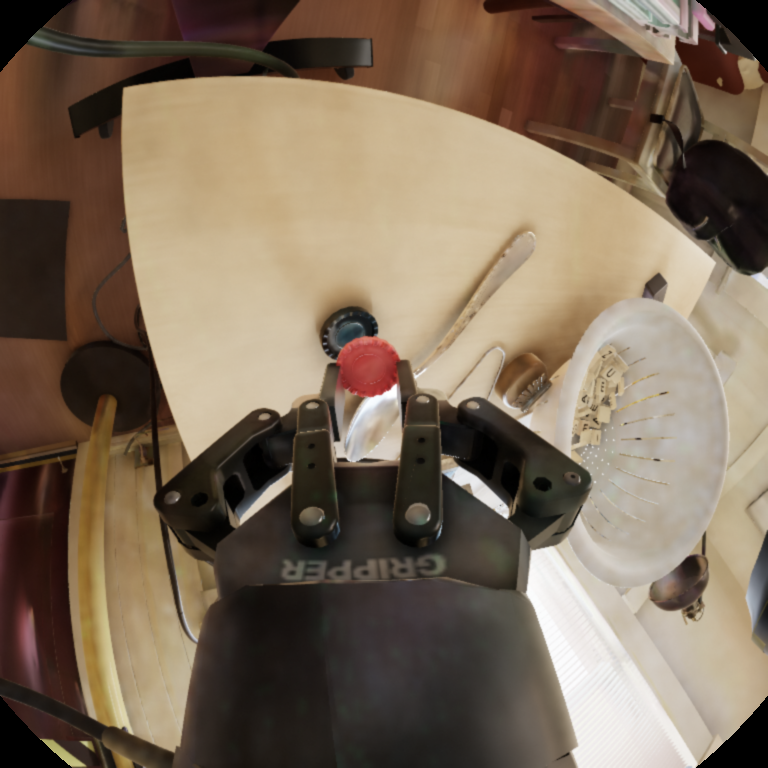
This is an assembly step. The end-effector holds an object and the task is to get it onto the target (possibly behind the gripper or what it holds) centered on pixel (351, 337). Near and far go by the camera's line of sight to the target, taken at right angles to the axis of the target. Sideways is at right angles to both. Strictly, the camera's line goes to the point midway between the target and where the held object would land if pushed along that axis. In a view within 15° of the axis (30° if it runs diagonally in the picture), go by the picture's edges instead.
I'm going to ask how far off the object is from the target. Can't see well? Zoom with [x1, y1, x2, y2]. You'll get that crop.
[290, 270, 430, 410]
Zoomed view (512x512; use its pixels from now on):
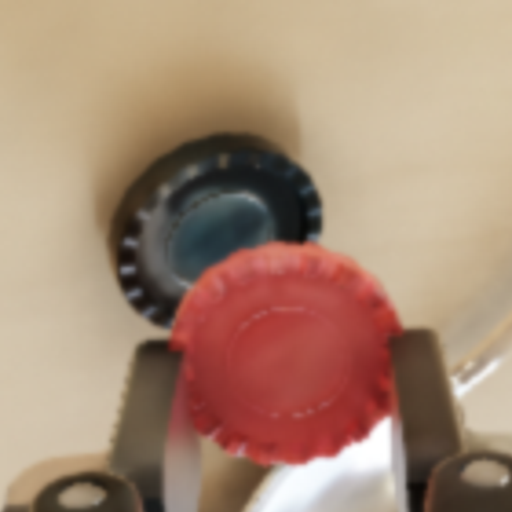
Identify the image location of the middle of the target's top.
(224, 246)
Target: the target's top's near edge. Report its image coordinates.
(174, 172)
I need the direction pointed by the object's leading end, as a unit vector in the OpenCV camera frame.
[-0.06, -0.50, 0.87]
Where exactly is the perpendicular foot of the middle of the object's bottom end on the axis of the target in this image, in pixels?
(275, 323)
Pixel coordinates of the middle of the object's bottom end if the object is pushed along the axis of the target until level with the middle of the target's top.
(235, 271)
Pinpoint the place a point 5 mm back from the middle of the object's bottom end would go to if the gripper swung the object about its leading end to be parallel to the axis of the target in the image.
(302, 371)
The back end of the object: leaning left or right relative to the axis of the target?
Left
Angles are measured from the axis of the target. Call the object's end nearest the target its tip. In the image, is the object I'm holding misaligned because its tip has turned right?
Yes
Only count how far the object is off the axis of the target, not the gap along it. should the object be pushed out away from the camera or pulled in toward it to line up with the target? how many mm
pulled in toward the camera, 5 mm
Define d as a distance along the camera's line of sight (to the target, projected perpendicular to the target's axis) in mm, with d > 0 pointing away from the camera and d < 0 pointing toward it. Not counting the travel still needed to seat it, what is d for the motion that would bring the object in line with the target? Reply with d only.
-5
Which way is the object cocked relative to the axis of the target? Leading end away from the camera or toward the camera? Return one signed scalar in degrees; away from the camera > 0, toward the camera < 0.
+24
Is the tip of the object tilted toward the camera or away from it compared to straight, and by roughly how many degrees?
Away from the camera, 24°
